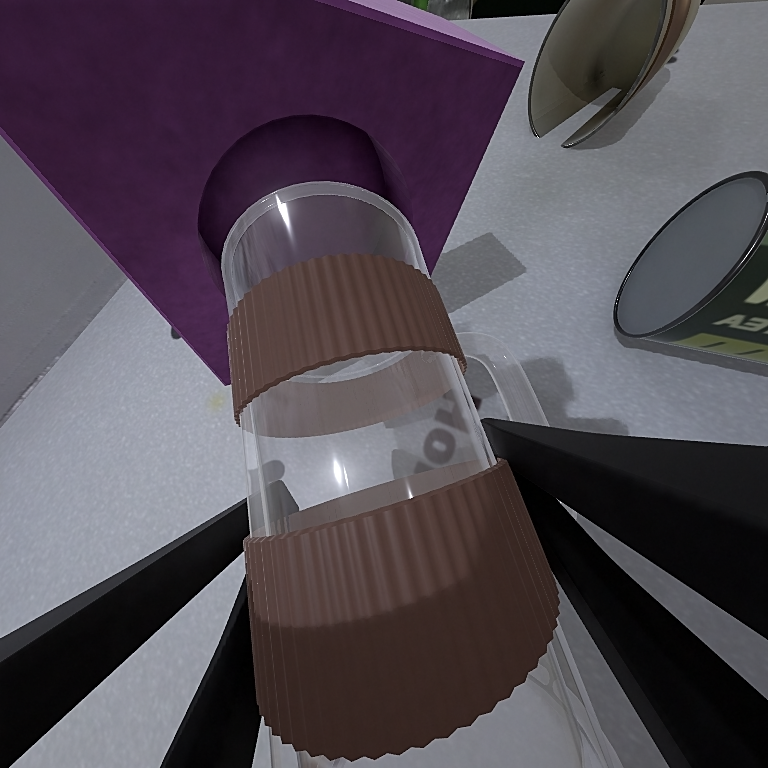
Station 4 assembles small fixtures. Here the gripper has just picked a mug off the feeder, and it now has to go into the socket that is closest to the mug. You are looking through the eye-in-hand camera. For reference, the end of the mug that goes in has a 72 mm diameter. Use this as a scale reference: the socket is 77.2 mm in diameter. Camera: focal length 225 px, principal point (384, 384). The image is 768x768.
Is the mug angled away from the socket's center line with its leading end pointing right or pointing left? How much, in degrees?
right, 11°
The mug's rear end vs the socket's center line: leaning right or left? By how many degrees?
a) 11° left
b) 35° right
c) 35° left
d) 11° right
a
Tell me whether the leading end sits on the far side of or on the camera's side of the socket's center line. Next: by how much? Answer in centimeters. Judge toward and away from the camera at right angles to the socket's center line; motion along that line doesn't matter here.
far side, 0.48 cm
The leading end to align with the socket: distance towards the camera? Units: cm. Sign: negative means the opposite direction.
0.48
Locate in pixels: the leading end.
(333, 289)
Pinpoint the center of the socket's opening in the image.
(325, 263)
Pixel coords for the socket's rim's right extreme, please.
(412, 216)
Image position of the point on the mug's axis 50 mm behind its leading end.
(362, 407)
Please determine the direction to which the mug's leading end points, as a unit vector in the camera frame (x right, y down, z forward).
[-0.26, -0.90, 0.34]
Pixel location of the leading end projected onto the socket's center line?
(333, 277)
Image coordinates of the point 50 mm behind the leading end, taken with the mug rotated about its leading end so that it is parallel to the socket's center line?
(389, 396)
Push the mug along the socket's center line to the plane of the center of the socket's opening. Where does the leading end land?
(325, 274)
